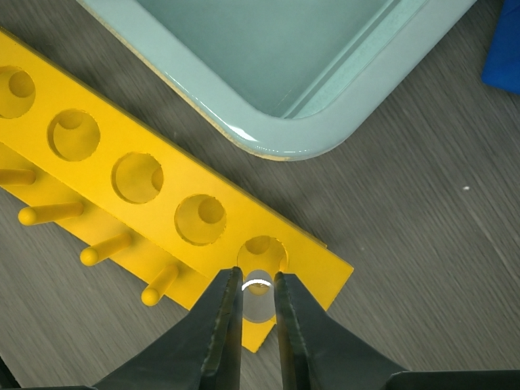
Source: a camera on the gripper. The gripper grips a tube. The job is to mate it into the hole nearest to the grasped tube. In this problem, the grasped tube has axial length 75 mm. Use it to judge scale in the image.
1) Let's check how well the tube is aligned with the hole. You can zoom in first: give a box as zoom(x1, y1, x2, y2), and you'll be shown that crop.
zoom(200, 240, 350, 390)
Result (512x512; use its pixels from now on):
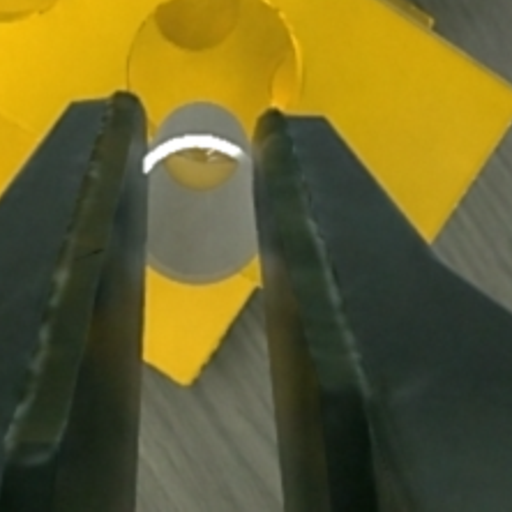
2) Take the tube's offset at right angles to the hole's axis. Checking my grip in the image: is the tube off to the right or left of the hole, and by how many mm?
Left, 1.9 mm
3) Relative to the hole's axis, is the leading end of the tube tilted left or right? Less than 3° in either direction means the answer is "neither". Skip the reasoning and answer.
neither
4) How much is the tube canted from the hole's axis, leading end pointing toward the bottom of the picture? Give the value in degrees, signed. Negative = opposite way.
7
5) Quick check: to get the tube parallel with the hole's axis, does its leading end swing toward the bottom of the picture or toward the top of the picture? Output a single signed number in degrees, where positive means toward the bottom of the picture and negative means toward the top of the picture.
-7
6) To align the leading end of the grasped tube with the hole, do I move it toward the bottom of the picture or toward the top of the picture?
up
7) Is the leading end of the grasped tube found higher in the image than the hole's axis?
no
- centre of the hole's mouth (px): (216, 73)
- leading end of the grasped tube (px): (201, 146)
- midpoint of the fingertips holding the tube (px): (192, 85)
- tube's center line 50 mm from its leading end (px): (199, 182)
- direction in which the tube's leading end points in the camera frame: [0.00, 0.10, 1.00]
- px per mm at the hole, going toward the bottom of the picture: 8.0
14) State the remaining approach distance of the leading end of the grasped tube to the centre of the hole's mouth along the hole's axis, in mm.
Can't tell exactly when looking along the axis: about 0 to 16 mm. A side view would help.
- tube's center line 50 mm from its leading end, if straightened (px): (219, 245)
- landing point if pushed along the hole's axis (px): (200, 142)
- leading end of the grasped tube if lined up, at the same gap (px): (216, 76)
